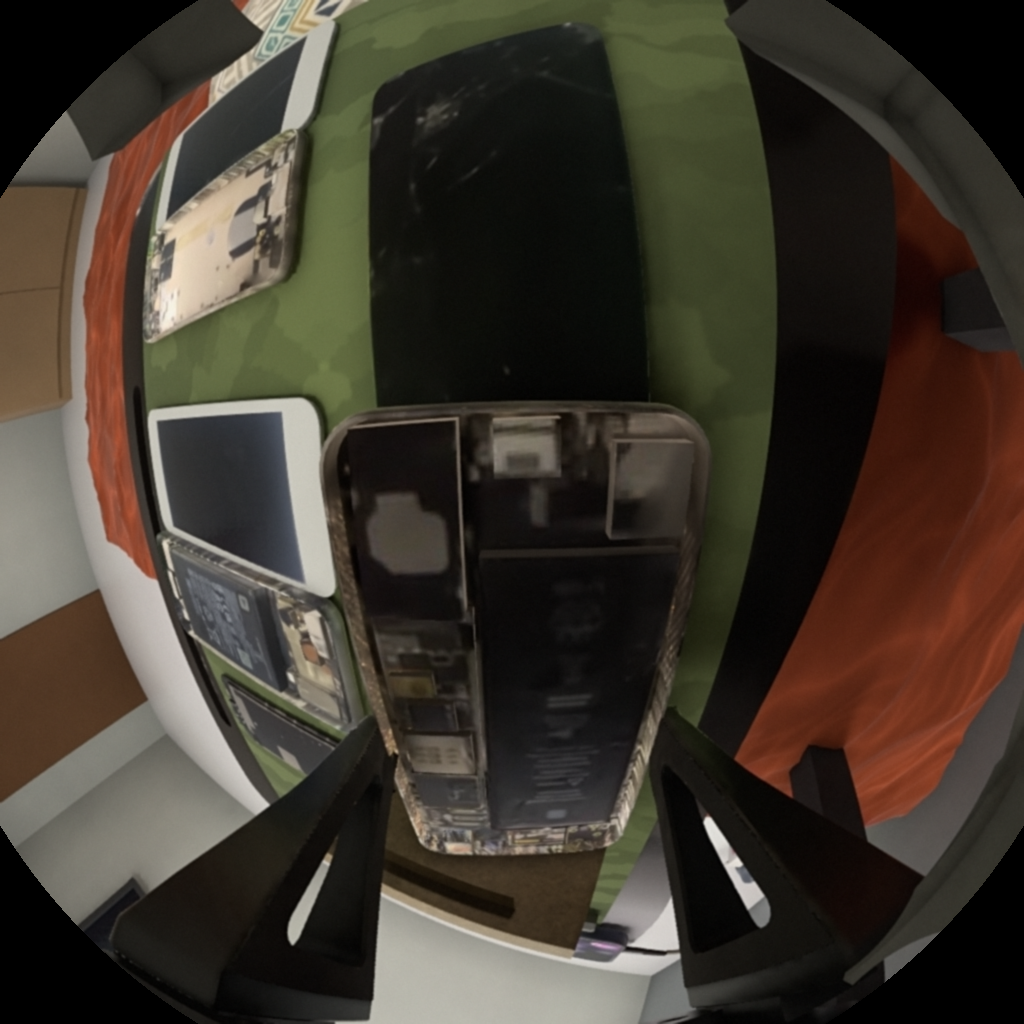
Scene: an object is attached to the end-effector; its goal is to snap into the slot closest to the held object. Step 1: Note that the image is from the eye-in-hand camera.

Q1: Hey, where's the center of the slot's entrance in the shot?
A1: (418, 874)
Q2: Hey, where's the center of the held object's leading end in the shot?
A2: (521, 848)
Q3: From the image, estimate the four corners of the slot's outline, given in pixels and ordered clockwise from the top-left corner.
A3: (345, 827), (520, 899), (511, 920), (332, 842)
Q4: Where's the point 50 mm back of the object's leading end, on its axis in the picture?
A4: (521, 771)
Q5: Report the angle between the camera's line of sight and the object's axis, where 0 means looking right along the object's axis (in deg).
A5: 25 deg
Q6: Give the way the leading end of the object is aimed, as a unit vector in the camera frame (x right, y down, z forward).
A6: [0.02, 0.95, 0.32]
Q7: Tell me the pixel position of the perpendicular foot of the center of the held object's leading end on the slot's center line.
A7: (417, 872)
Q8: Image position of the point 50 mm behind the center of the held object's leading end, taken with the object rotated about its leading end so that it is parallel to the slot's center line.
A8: (519, 767)
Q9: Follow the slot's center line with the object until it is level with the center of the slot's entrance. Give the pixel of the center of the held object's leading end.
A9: (521, 850)
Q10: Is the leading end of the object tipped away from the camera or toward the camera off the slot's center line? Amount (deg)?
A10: away, 2 deg
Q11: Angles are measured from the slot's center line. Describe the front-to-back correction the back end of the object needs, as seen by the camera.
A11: Leaning away from the camera
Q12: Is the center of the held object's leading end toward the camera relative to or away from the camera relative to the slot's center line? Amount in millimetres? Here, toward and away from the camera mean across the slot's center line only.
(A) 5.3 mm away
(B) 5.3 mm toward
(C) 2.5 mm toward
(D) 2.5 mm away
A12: D
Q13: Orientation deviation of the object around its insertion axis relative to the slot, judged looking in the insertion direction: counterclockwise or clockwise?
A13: counterclockwise
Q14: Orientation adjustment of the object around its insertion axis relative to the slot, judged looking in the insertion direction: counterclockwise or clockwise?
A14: clockwise
